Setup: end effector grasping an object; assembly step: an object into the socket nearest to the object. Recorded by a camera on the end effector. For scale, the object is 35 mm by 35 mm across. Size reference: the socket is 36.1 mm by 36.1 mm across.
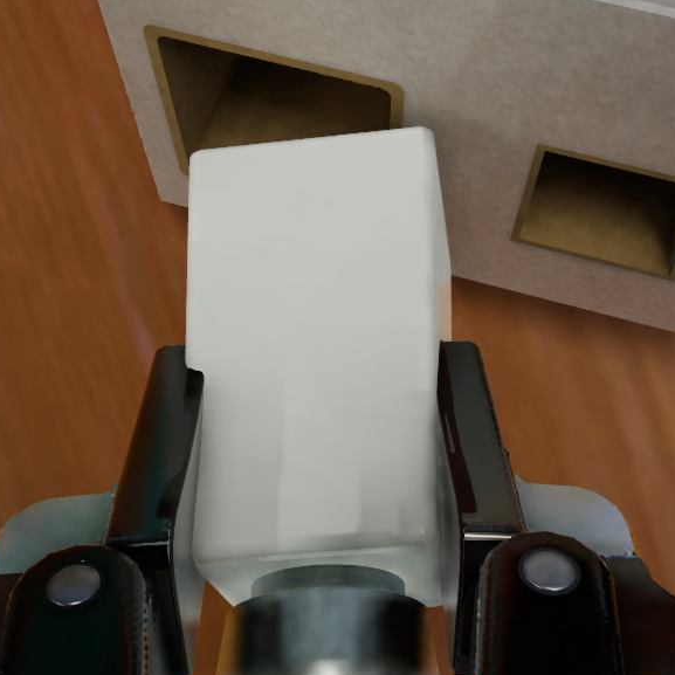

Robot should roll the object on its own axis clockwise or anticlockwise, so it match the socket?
clockwise
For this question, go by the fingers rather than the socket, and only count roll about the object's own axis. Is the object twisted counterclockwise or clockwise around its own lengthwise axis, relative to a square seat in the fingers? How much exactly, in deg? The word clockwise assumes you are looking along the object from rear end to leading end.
counterclockwise, 9.2°
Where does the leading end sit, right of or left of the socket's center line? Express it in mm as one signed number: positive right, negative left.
12
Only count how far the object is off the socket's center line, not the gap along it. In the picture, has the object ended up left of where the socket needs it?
No
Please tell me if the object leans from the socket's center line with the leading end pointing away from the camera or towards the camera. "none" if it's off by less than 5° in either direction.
away
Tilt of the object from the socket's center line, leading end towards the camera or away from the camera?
away
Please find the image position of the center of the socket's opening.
(279, 135)
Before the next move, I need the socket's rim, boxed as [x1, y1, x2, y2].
[155, 34, 391, 220]
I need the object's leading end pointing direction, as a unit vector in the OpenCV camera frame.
[-0.04, -0.82, 0.58]
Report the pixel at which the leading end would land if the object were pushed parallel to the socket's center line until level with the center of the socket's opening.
(349, 155)
